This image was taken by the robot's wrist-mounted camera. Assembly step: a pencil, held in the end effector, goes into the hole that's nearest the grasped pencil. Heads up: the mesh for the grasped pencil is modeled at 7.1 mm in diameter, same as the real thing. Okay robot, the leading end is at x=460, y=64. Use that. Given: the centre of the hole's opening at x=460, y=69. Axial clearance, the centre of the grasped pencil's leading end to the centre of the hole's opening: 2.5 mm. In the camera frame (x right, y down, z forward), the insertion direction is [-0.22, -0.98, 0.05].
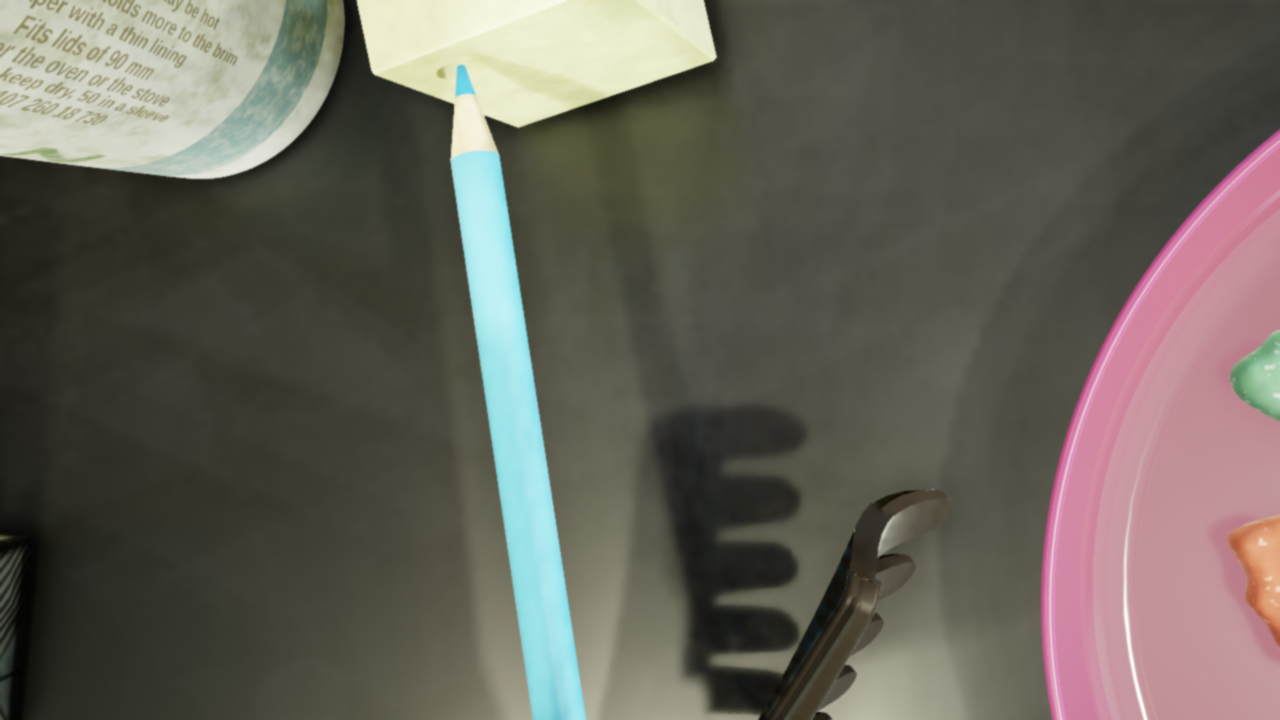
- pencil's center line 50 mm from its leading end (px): x=511, y=398
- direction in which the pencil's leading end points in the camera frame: [-0.16, -0.98, 0.13]
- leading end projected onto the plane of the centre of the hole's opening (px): x=457, y=48
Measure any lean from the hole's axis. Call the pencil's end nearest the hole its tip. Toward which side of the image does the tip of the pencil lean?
Right
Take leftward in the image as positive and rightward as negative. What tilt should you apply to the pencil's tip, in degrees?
3°
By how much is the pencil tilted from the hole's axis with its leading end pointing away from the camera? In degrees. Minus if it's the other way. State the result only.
4
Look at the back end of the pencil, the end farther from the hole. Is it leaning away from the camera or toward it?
Toward it
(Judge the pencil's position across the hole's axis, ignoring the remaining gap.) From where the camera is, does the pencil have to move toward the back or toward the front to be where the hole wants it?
back
